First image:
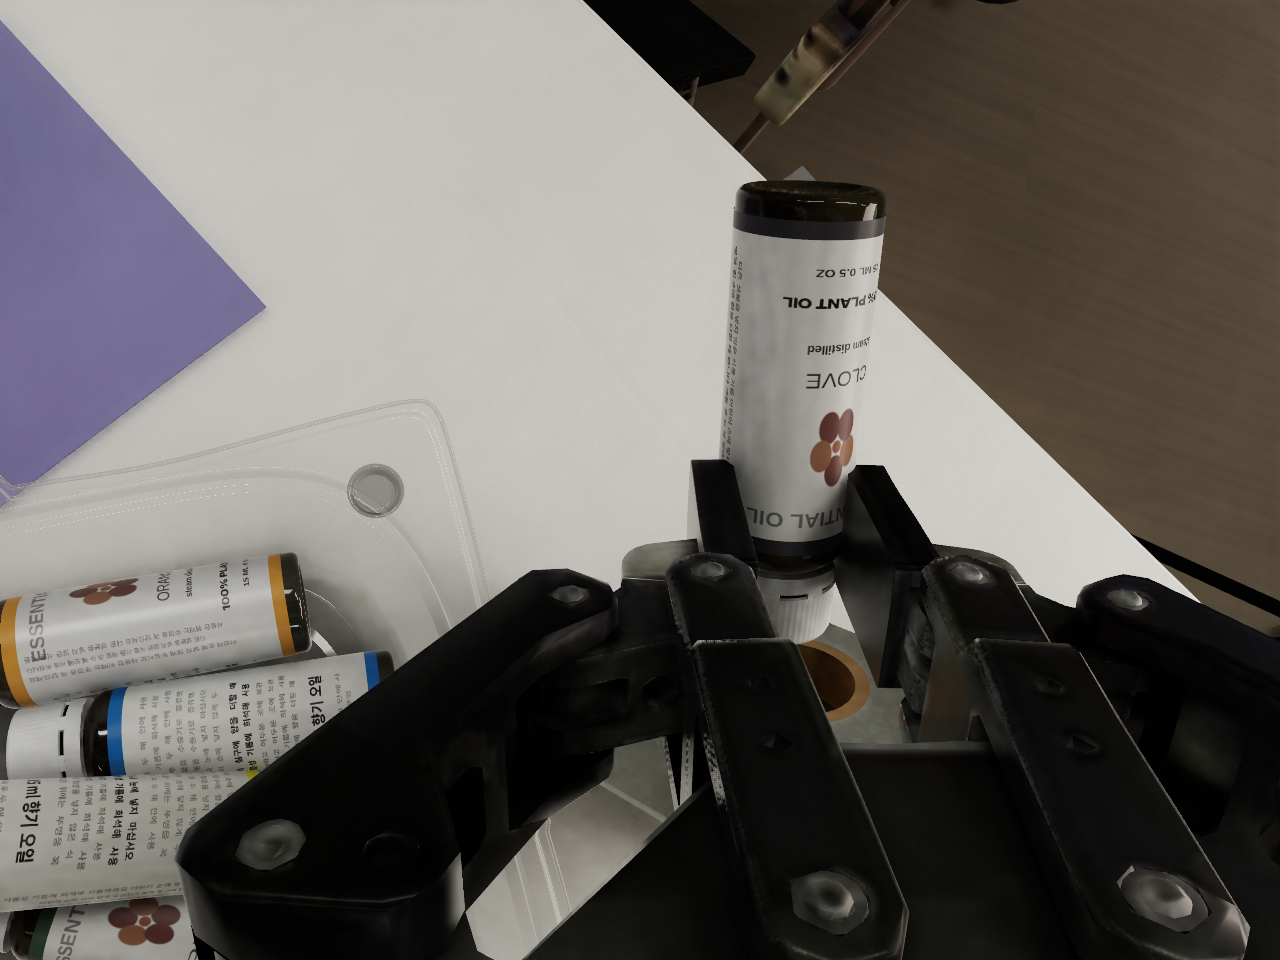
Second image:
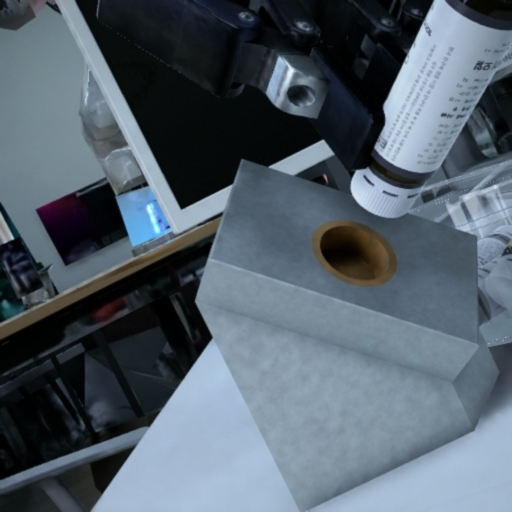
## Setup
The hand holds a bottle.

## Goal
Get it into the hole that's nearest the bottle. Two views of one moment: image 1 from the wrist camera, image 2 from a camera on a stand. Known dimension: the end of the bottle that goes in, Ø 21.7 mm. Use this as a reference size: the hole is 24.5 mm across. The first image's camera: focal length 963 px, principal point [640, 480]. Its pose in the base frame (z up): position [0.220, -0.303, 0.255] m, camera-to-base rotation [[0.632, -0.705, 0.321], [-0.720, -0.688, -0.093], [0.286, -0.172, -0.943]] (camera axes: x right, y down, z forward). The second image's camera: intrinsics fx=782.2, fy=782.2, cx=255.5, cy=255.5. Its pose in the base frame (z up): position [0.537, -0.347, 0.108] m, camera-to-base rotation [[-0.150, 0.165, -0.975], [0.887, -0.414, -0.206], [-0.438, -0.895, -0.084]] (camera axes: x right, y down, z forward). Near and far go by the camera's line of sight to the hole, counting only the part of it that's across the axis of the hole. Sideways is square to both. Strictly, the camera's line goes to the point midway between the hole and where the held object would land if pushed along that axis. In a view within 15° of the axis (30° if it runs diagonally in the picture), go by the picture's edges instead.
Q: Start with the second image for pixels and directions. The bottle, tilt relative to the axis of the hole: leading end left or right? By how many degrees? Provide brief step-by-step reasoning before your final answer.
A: Leading end at [379, 196]
50 mm back along its center line: [445, 70]
If it were straight, that would be at [442, 69]
The difference has a component of 3.2 px right
At about 3.53 px/mm, that's 3.2 / 3.53 = 0.9 mm
Its rear end leans asin(0.9 / 50) = 1° that way, so its leading end points left
Final answer: 1 deg left
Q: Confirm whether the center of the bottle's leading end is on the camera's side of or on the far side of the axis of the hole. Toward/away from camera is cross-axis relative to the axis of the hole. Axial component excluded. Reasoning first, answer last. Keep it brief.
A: The second image: leading end at [379, 196], hole at [354, 252]
The first image: leading end at [772, 616], hole at [794, 676]
Let g be the gap along the axis, d the offset away from the second image's camera, and s the offset to the right in the second image
s ≈ -0.8 mm
In the second image it looks 20.3 mm out along the axis: 0.75 g + 0.67 d = 20.3
In the first image it looks 10.4 mm out along the axis: 0.83 g - 0.45 d + 0.34 s = 10.4
Solving: g = 18.2 mm, d = 9.9 mm
Final answer: Far side
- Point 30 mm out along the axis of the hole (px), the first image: [810, 545]
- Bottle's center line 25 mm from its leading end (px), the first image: [783, 496]
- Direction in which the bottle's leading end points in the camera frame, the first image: [-0.02, 0.92, 0.39]
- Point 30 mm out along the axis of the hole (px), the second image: [386, 187]
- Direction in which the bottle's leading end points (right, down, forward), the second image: [-0.26, 0.66, 0.70]
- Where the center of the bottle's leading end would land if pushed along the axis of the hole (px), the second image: [361, 233]
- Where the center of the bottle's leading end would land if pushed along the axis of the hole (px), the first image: [763, 696]
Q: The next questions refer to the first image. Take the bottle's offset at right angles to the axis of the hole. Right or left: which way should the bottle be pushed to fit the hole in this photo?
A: It should be pushed to the right.
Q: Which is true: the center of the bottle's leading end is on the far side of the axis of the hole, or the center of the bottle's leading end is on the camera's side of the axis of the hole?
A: Camera's side
